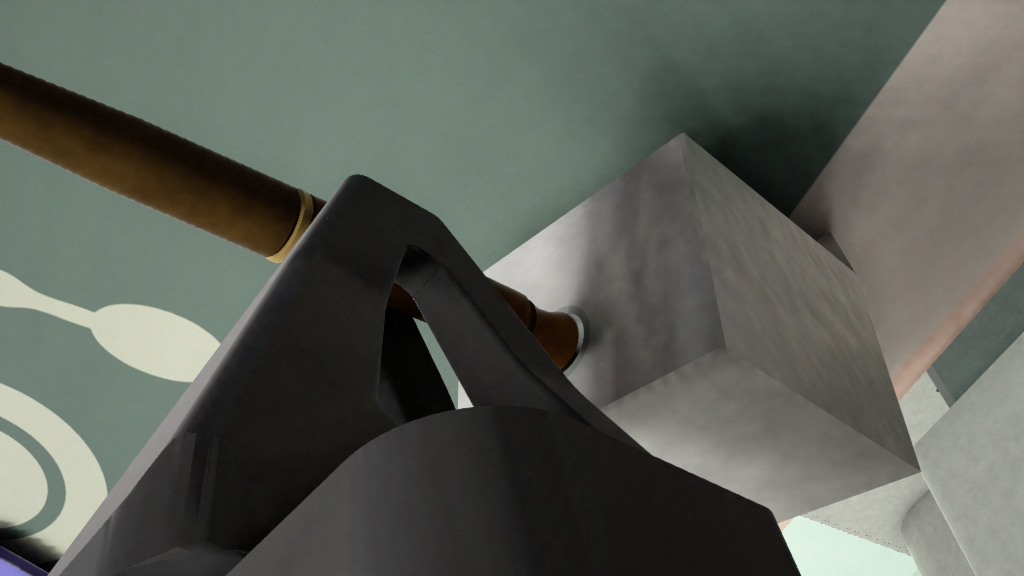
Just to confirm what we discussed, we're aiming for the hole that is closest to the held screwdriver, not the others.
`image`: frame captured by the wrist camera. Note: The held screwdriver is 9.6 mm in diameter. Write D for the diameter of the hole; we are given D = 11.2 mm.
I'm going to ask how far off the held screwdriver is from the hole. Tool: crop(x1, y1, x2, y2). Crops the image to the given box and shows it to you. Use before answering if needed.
crop(480, 260, 650, 430)
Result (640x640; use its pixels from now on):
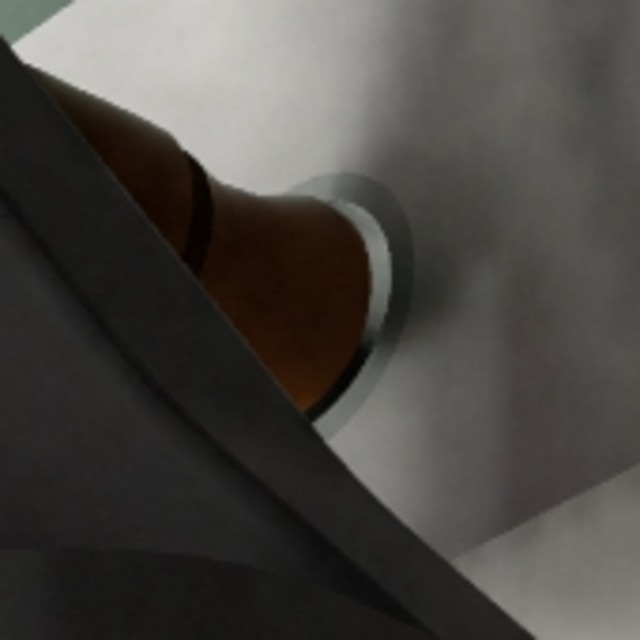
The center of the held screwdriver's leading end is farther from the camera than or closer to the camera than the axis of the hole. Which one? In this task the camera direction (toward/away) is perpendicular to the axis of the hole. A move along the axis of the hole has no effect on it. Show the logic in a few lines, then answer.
Leading end at [294, 315], hole at [294, 320]
Gap along the axis ≈ 4.1 mm
Pushed straight in, it lands at [363, 353]
Its miss has a component of 75.5 px closer to the camera
Scale that way ≈ 14.62 px/mm
Offset = 75.5 / 14.62 = 5.2 mm
Answer: closer
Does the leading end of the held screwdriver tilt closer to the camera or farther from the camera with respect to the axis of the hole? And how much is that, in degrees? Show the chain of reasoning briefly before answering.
Leading end at [294, 315]
10 mm back along its center line: [118, 238]
If it were straight, that would be at [117, 220]
The difference has a component of 9.0 px closer to the camera
At about 14.24 px/mm, that's 9.0 / 14.24 = 0.6 mm
Its back end leans asin(0.6 / 10) = 3° that way, so its leading end points farther from the camera
Answer: 3° farther
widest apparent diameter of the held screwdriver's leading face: 233 px
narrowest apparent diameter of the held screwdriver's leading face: 153 px
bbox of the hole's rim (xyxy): [204, 200, 390, 442]
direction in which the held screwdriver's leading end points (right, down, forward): [0.72, 0.34, 0.60]
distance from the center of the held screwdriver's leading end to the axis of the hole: 5.2 mm
